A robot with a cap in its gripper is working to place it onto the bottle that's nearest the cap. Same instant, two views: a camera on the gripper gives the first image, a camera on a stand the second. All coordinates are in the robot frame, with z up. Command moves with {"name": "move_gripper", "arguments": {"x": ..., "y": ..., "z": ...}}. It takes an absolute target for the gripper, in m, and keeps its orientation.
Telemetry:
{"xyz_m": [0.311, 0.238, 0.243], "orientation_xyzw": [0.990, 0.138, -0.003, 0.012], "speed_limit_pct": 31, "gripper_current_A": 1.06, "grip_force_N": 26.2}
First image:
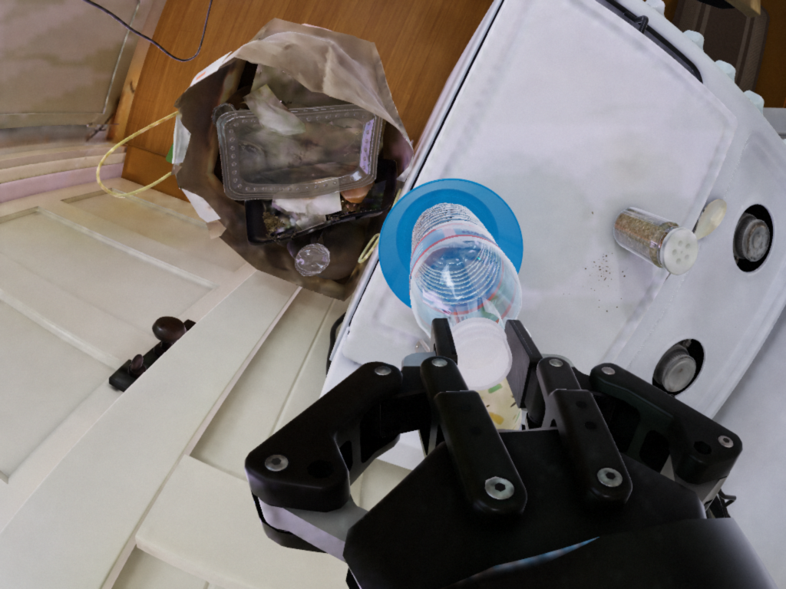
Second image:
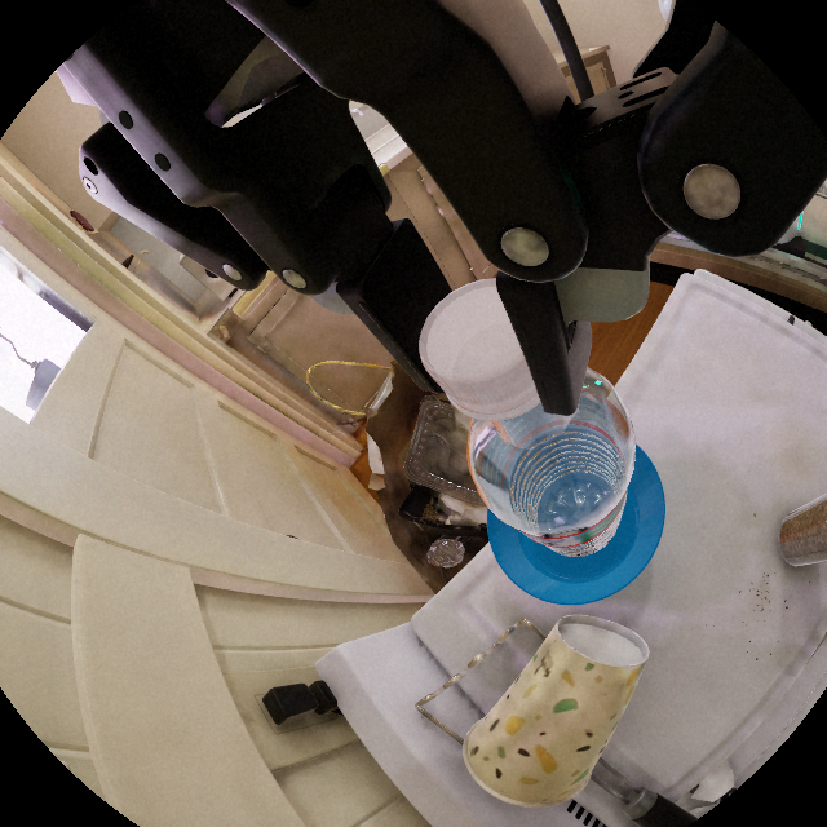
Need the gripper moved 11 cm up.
{"name": "move_gripper", "arguments": {"x": 0.311, "y": 0.238, "z": 0.353}}
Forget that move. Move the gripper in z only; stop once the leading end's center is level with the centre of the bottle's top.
{"name": "move_gripper", "arguments": {"x": 0.311, "y": 0.238, "z": 0.236}}
